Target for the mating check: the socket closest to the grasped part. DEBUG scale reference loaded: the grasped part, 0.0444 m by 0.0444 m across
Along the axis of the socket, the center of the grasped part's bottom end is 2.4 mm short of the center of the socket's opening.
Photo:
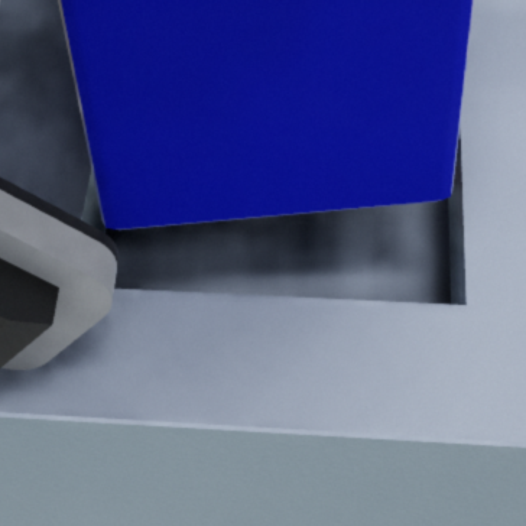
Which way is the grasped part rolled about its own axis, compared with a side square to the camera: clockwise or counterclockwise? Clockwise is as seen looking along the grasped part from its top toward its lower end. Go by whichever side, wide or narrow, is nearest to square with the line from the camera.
counterclockwise
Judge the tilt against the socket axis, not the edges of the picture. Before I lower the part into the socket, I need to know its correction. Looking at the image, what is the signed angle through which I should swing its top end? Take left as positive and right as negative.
-2°
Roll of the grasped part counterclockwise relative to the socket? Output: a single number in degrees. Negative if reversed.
8
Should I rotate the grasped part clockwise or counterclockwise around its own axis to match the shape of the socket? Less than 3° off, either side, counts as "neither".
clockwise
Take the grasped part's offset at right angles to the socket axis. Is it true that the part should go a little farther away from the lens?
No
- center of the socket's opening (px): (275, 153)
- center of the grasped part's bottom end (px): (263, 99)
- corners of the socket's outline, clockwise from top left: (118, 27), (458, 36), (468, 307), (65, 288)
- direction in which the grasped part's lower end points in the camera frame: [0.08, 0.61, 0.79]
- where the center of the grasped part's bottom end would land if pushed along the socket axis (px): (263, 112)
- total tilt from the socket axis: 2°
